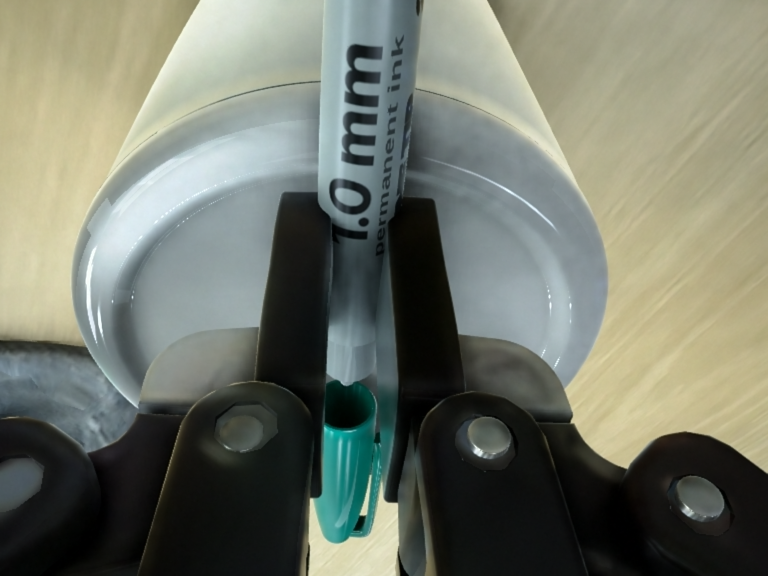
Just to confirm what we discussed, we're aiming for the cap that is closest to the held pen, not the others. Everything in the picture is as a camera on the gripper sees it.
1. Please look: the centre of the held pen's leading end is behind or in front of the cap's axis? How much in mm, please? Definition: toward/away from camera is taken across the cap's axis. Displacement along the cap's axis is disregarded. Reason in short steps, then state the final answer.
Leading end at [347, 382], cap at [344, 404]
Gap along the axis ≈ 6.9 mm
Pushed straight in, it lands at [345, 405]
Its miss has a component of 1.3 px toward the viewer
Scale that way ≈ 4.36 px/mm
Offset = 1.3 / 4.36 = 0.3 mm
=> in front, 0.3 mm

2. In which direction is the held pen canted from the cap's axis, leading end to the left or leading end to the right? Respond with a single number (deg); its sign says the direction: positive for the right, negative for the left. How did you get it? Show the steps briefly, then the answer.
Leading end at [347, 382]
50 mm back along its center line: [362, 151]
If it were straight, that would be at [360, 143]
The difference has a component of 3.1 px to the right
At about 7.74 px/mm, that's 3.1 / 7.74 = 0.4 mm
Its rear end leans asin(0.4 / 50) = 0° that way
=> 0

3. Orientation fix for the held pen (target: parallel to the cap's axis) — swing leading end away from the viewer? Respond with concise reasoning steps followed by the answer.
Leading end at [347, 382]
50 mm back along its center line: [362, 151]
If it were straight, that would be at [360, 143]
The difference has a component of 7.8 px toward the viewer
At about 4.25 px/mm, that's 7.8 / 4.25 = 1.8 mm
Its rear end leans asin(1.8 / 50) = 2° that way, so its leading end points away from the viewer
=> no

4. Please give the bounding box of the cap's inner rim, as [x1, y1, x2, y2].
[315, 381, 372, 428]

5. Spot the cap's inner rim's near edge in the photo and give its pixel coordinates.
[342, 428]

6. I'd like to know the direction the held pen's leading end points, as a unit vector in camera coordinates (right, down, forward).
[-0.08, 0.69, 0.72]

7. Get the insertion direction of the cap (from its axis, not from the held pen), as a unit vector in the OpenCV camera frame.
[-0.07, 0.72, 0.69]

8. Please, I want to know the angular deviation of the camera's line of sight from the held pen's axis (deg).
36°

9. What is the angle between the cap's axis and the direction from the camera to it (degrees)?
36°

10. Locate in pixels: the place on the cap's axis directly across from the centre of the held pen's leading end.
[345, 381]
